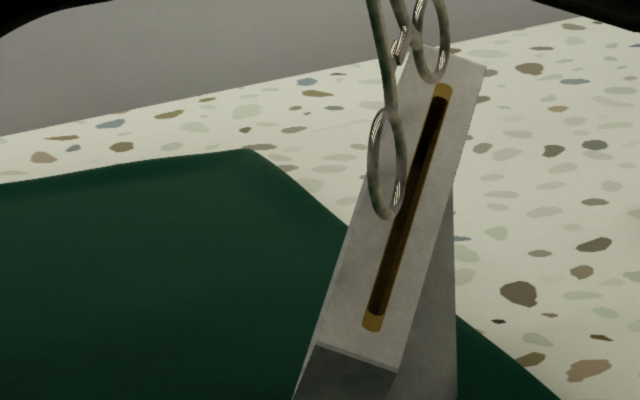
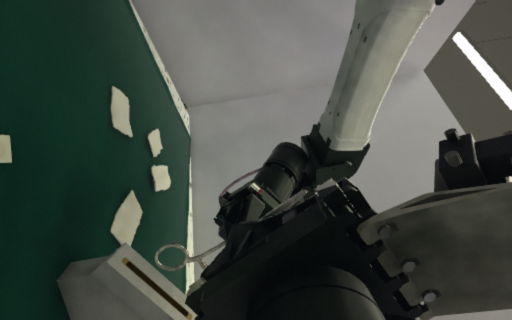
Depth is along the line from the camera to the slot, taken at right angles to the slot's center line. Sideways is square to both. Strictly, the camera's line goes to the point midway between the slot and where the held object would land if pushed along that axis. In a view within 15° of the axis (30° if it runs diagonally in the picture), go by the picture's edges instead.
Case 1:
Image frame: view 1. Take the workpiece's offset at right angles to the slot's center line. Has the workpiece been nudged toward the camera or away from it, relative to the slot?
Away from it

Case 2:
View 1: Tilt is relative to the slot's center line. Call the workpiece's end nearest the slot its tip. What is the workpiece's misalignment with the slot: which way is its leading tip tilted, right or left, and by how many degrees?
Right, 27 degrees

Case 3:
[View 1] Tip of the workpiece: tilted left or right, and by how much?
Right by 27°

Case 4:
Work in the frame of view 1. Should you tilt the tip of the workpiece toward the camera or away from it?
away

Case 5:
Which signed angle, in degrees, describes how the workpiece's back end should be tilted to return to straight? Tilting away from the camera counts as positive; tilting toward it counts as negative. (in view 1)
-3°

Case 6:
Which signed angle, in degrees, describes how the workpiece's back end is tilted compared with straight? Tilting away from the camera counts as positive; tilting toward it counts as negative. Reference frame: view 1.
+3°

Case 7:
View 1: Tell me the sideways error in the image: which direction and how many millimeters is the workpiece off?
Left, 4.1 mm
